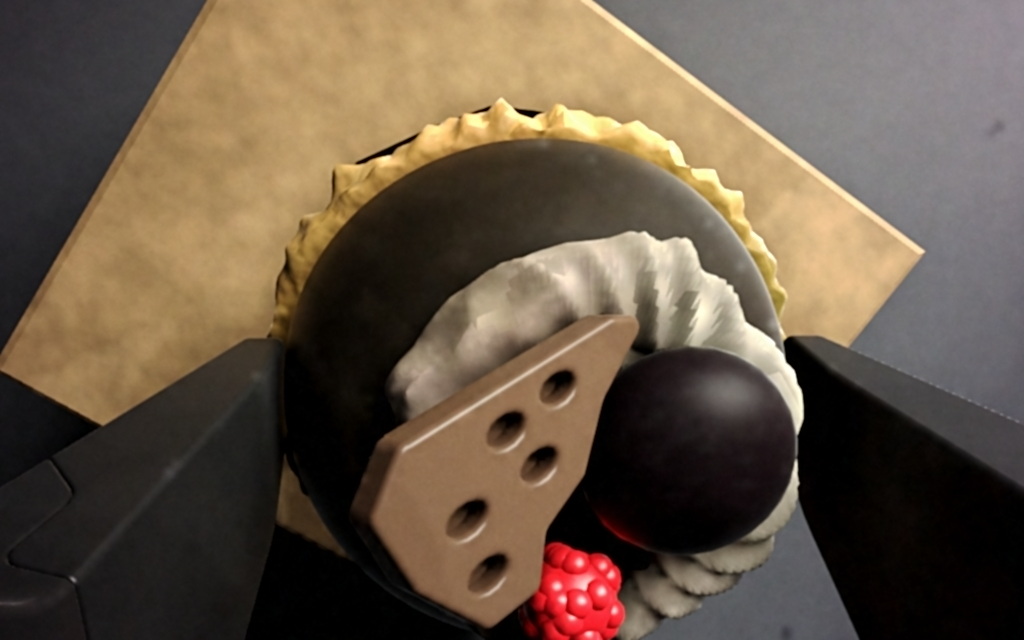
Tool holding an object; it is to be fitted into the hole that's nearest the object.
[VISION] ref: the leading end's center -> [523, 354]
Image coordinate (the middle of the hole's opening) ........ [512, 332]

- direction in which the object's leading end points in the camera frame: [-0.09, -0.37, 0.93]
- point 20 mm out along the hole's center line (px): [525, 380]
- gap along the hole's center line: 21.6 mm
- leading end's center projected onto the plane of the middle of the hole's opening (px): [510, 306]
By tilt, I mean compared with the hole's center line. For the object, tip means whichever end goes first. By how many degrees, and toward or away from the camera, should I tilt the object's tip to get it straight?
4.2 degrees, away from the camera.
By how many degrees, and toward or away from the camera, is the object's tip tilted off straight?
4.2 degrees, toward the camera.
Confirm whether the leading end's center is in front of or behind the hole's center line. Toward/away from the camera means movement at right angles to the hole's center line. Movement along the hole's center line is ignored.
in front
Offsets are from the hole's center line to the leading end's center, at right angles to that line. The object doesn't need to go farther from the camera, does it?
Yes, it does.
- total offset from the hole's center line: 4.1 mm
